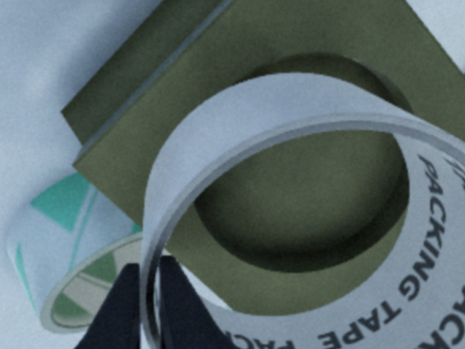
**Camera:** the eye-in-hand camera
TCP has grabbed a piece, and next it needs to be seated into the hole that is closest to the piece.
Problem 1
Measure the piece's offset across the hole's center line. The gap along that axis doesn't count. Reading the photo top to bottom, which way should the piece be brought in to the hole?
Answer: Toward the top
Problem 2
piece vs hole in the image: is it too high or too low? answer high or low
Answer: low
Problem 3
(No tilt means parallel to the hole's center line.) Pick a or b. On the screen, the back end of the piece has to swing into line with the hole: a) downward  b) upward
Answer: b
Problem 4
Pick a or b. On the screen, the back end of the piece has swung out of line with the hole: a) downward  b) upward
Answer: a
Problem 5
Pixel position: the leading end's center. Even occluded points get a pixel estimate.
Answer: (281, 211)
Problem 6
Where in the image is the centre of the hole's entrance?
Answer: (304, 171)
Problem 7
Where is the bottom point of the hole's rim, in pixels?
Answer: (294, 273)
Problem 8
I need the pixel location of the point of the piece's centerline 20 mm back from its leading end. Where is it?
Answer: (298, 242)
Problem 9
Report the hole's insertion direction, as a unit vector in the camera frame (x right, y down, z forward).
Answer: [0.00, -0.35, 0.94]
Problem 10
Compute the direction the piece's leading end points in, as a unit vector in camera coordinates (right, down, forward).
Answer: [0.00, -0.38, 0.92]
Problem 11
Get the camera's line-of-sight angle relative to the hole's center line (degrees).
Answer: 24.0
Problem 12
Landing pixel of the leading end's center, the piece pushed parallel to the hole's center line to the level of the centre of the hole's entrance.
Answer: (260, 175)
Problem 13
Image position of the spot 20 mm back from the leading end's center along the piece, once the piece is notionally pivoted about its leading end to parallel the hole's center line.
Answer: (298, 240)
